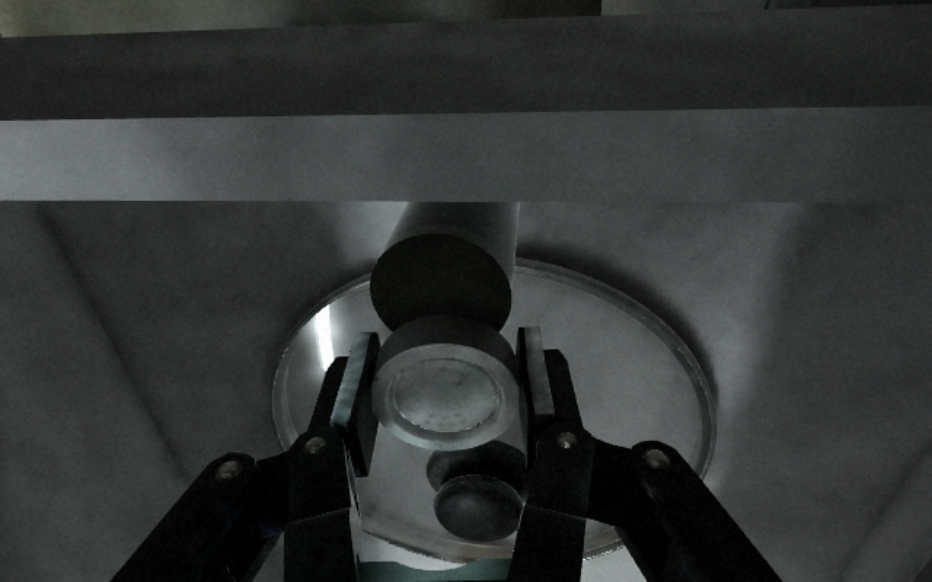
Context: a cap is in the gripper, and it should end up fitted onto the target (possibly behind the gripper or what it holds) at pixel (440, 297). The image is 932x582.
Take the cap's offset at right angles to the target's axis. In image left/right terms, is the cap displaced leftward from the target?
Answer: No
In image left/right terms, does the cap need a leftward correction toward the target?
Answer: Yes
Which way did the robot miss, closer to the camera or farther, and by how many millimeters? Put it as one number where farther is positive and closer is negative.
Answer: +19.0 mm
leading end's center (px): [447, 369]
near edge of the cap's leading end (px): [460, 315]
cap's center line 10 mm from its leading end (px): [445, 395]
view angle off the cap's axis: 43 degrees
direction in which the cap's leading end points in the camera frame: [0.01, -0.57, 0.82]
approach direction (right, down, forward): [0.11, -0.55, 0.83]
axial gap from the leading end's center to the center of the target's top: 7.9 mm
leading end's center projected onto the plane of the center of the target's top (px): [450, 352]
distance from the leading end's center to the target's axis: 20.1 mm
